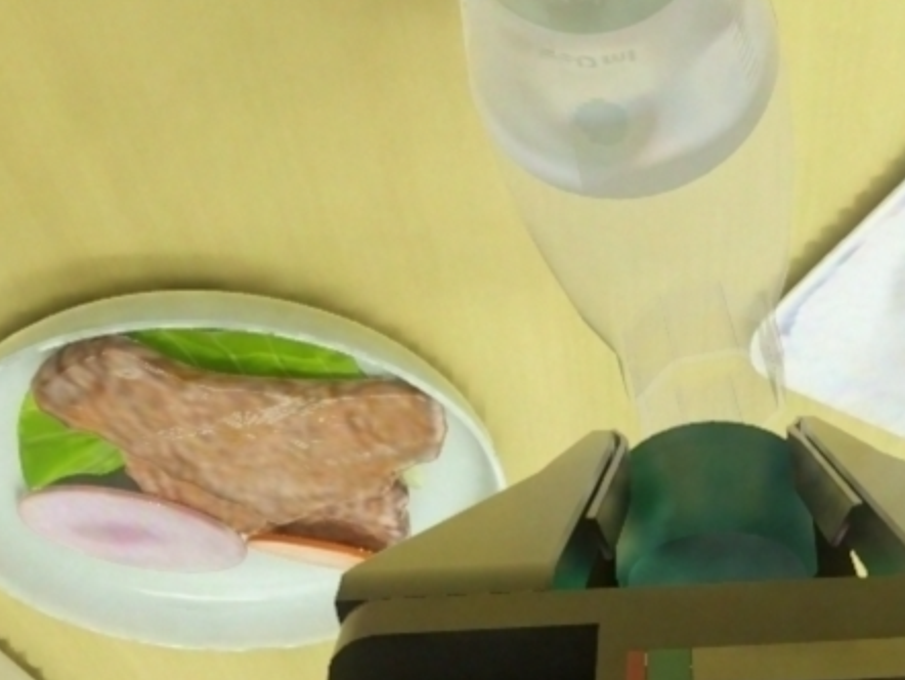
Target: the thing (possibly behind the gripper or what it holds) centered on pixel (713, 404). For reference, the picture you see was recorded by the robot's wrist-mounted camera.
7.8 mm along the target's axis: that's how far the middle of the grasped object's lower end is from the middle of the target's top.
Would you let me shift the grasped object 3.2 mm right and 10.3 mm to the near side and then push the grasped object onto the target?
No. Tilt the grasped object's back end 9° right and 2° to the far side, pivoting on its leading end. Then make that move, and guide it straight on.
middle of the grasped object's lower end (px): (713, 486)
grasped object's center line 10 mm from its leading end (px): (715, 537)
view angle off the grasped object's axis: 52°
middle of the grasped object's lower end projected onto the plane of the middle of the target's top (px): (704, 449)
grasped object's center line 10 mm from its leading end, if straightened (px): (725, 537)
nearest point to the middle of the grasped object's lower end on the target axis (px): (723, 442)
